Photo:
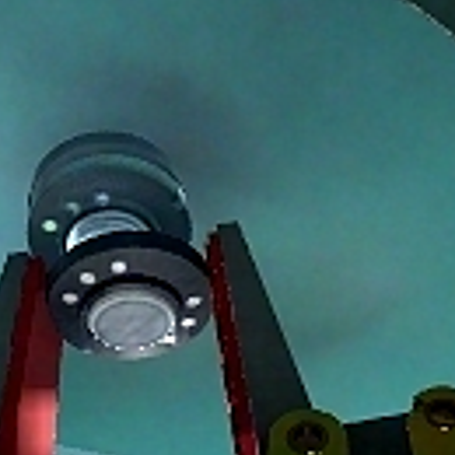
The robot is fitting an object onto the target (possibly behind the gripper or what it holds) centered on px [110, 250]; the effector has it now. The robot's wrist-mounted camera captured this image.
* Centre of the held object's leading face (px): (129, 289)
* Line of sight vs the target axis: 39°
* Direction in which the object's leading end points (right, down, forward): [-0.13, -0.70, 0.70]
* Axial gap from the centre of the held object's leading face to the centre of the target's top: 4.2 mm
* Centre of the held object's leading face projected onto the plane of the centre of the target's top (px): (128, 277)
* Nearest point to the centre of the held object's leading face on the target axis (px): (110, 263)
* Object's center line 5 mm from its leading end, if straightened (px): (130, 305)

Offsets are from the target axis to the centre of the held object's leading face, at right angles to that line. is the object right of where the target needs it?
yes

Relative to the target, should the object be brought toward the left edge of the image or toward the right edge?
It should be brought toward the left edge.

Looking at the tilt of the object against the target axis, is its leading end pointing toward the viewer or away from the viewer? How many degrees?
Toward, 5°

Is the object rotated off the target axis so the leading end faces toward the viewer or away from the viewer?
Toward

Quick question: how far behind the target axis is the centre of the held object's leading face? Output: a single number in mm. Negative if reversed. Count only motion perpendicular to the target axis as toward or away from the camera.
7.7

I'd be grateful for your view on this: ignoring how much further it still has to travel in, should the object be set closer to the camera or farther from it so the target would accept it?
closer
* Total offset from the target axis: 8.6 mm
